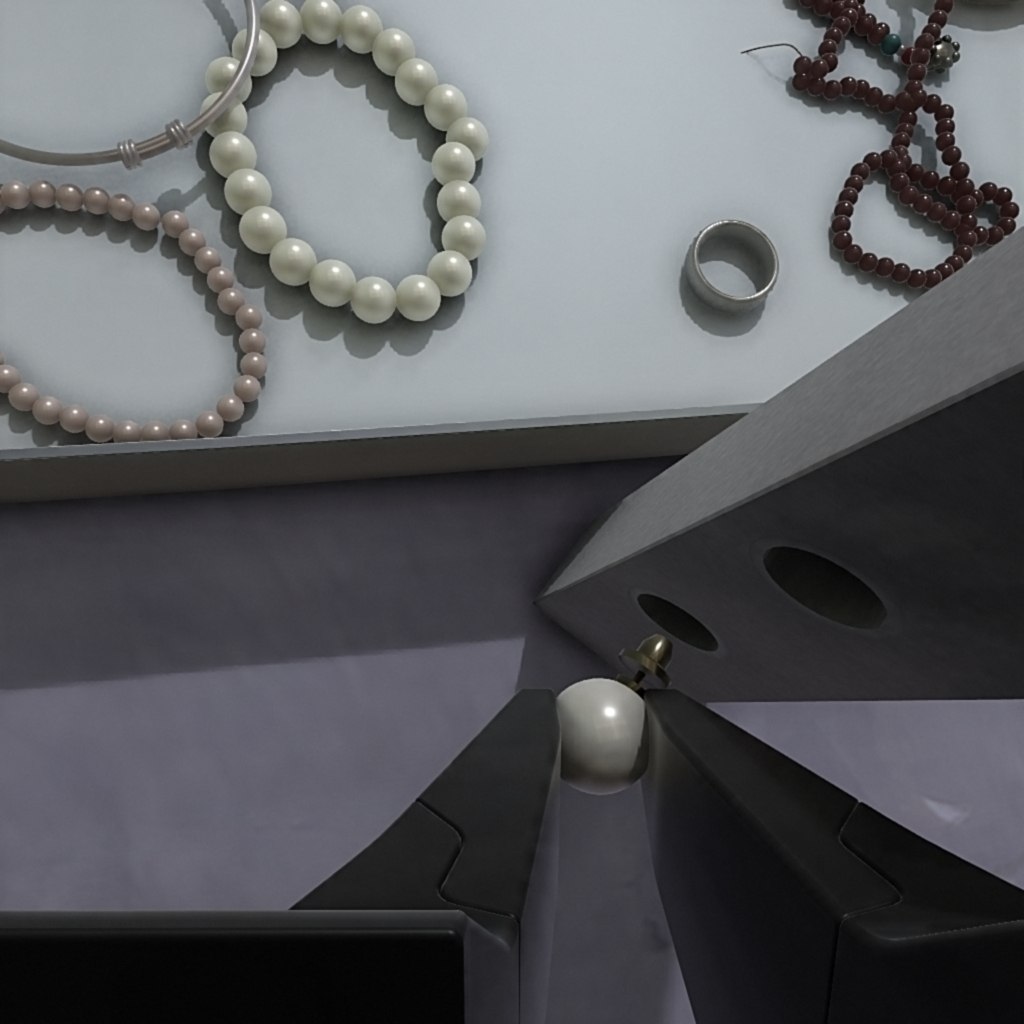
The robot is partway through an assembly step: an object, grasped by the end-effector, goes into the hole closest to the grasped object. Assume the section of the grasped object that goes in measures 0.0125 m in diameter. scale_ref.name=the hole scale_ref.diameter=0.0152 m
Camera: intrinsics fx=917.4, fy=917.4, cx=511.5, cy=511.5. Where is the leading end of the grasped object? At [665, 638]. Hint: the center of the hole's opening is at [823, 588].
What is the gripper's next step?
Move the object 11.9 mm right and 6.0 mm closer to the camera. Then slide it straight in.
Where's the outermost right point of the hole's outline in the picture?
[884, 625]
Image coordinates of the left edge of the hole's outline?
[764, 553]
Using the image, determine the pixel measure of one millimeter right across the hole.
9.2
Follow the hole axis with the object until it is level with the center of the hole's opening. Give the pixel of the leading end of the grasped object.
[723, 551]
